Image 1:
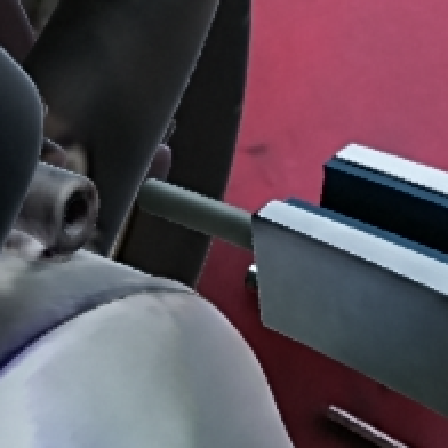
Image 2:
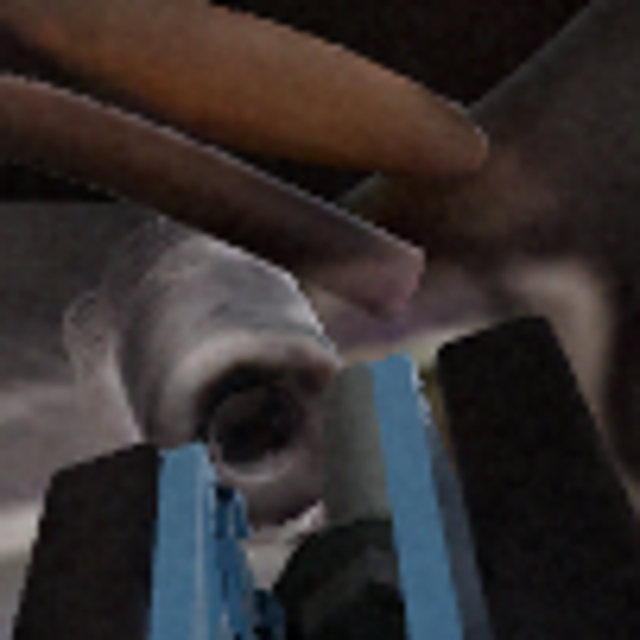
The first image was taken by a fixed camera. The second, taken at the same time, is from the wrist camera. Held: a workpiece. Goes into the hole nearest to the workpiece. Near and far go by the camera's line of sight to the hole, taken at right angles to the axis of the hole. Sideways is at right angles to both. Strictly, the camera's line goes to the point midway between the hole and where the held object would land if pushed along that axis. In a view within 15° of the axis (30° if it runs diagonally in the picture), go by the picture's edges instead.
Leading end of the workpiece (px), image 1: [146, 194]
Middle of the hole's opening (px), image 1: [76, 217]
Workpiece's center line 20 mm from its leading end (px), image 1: [233, 225]
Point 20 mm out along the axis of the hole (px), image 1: [168, 252]
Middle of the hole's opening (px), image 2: [255, 434]
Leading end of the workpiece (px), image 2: [367, 402]
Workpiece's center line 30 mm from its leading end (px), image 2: [382, 587]
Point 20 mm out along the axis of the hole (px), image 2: [310, 565]
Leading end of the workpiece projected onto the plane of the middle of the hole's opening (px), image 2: [334, 338]
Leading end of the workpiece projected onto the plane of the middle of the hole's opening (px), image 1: [97, 177]
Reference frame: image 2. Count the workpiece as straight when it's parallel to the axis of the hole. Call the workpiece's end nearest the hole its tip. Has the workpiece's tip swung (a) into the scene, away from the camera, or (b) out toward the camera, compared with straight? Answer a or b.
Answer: a
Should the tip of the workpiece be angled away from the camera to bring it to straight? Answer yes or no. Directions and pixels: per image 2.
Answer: no
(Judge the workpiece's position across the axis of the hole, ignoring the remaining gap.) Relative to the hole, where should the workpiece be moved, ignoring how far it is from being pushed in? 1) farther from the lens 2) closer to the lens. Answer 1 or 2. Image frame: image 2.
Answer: 1
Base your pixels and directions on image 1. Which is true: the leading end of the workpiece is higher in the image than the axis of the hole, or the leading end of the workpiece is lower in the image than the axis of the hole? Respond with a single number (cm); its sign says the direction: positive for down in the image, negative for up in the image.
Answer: -0.82
